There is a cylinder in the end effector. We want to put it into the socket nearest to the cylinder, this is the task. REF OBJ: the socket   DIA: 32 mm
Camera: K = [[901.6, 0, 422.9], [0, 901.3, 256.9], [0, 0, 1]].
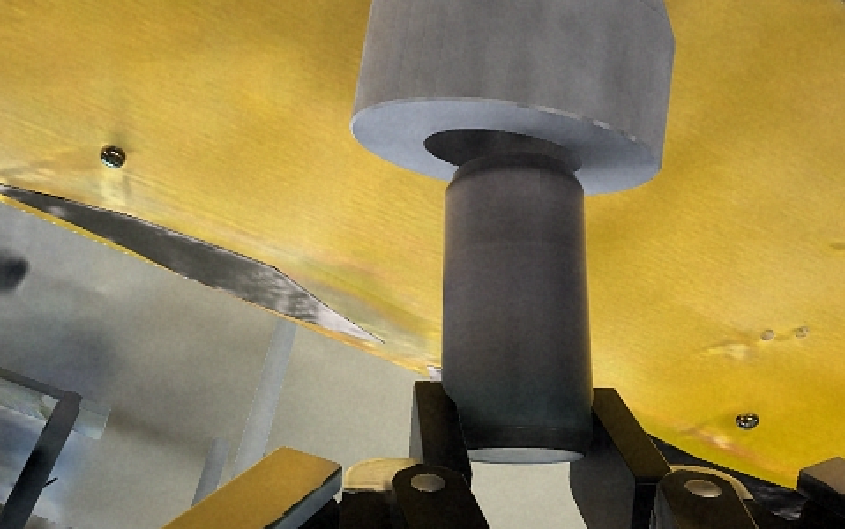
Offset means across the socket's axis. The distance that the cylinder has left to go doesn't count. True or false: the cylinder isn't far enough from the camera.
True

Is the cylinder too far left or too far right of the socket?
right

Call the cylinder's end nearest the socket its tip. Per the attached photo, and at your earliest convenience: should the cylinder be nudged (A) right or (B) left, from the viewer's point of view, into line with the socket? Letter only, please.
B

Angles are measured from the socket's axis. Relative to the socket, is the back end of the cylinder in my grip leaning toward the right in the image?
Yes

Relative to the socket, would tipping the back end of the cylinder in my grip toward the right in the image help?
No

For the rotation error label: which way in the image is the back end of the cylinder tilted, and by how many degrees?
Right, 8°

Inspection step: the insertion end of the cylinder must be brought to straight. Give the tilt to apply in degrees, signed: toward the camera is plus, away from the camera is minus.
10°
